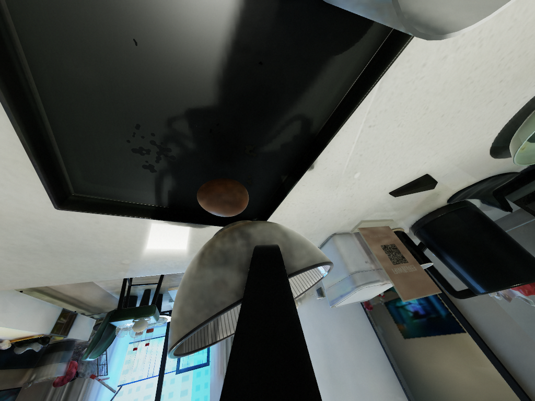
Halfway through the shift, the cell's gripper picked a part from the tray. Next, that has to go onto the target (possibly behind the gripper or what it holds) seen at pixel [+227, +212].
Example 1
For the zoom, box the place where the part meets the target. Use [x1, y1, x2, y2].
[180, 190, 280, 290]
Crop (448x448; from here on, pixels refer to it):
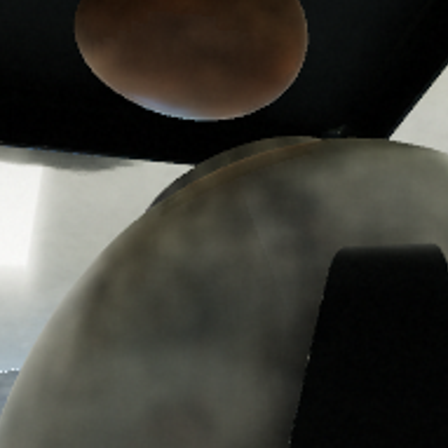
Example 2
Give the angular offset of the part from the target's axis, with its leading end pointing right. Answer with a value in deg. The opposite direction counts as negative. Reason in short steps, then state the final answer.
Leading end at [248, 207]
30 mm back along its center line: [300, 341]
If it were straight, that would be at [260, 353]
The difference has a component of 41.0 px right
At about 5.58 px/mm, that's 41.0 / 5.58 = 7.3 mm
Its back end leans asin(7.3 / 30) = 14° that way, so its leading end points left
Answer: -14
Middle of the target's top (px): [212, 100]
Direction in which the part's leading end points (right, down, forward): [-0.43, -0.69, 0.58]
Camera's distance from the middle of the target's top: 17.7 cm
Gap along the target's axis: 29.8 mm
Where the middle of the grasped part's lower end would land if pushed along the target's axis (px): [239, 95]
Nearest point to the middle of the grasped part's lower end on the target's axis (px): [217, 213]
